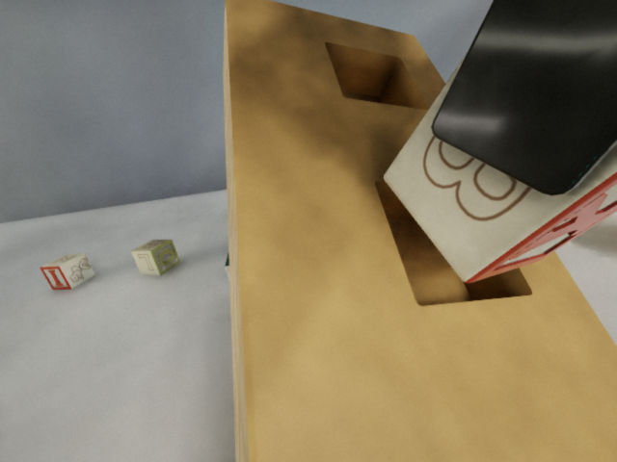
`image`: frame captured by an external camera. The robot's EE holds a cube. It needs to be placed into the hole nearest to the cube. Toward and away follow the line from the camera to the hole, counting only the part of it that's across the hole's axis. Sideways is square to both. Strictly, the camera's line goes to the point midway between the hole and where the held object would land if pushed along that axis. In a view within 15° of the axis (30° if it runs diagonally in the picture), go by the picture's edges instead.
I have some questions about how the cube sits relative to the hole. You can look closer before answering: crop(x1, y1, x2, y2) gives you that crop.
crop(330, 110, 600, 380)
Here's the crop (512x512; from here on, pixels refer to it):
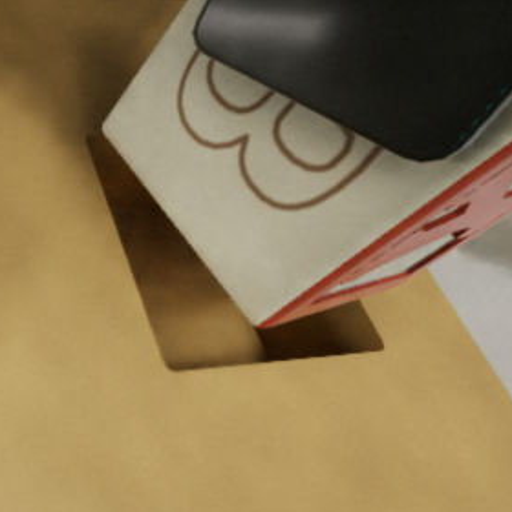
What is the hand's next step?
Tilt the cube's rear end 5 degrees down in the image and 10 degrees closer to the camera, pivoting on its leading end. Twist it 12 degrees clockwise, as seen from its rear end. Move the cube 1.6 mm down in the image. Then push it straight in.
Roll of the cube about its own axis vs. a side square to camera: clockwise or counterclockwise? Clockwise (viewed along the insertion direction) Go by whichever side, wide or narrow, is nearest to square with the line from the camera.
clockwise
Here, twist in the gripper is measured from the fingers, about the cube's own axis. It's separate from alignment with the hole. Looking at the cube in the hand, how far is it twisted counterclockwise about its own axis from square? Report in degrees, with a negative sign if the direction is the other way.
-9
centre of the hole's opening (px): [229, 237]
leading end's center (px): [244, 209]
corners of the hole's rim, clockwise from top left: [82, 134], [272, 144], [388, 350], [167, 372]
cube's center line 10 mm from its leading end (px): [306, 150]
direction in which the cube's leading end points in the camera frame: [-0.35, 0.64, 0.69]
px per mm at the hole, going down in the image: 8.0
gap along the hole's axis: 4.7 mm
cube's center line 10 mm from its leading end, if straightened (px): [305, 159]
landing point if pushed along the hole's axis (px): [219, 228]
